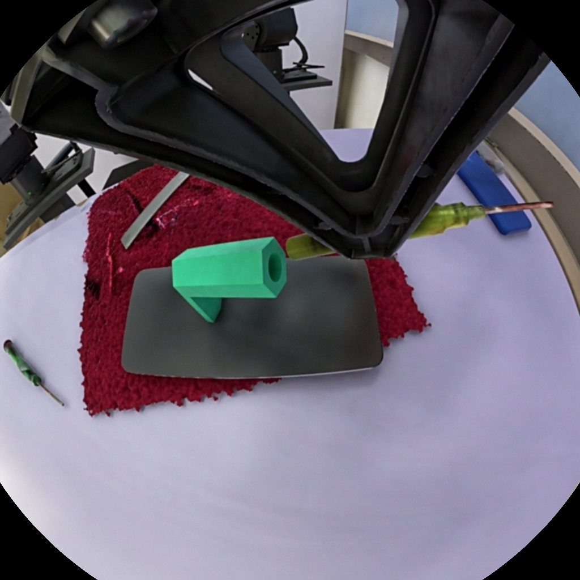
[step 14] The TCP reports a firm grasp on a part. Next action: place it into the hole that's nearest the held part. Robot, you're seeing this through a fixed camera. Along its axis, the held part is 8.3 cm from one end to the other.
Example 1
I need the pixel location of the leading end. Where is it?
[292, 249]

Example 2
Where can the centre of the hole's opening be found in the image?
[275, 267]

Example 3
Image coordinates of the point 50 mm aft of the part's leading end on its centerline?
[449, 216]

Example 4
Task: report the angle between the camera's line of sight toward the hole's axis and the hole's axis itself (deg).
63°

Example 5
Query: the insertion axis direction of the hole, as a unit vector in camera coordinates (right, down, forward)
[-0.92, 0.01, 0.39]

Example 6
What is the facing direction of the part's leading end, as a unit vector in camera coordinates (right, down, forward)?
[-0.80, 0.11, 0.58]

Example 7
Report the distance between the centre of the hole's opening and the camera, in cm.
8.2 cm

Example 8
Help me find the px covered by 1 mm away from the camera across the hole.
1.3

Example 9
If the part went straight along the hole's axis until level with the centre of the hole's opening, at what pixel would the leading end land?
[275, 250]

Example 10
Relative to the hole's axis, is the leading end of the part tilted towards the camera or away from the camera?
away

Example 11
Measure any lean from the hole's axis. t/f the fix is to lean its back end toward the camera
false

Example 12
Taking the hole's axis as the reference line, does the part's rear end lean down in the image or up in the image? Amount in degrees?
up, 7°

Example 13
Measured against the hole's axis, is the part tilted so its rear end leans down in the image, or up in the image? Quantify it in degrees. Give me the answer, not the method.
up, 7°

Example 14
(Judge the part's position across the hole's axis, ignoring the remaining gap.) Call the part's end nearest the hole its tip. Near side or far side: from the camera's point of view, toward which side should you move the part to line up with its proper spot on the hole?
Near side

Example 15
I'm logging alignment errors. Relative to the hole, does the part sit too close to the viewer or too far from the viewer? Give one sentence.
It sits too far from the viewer.
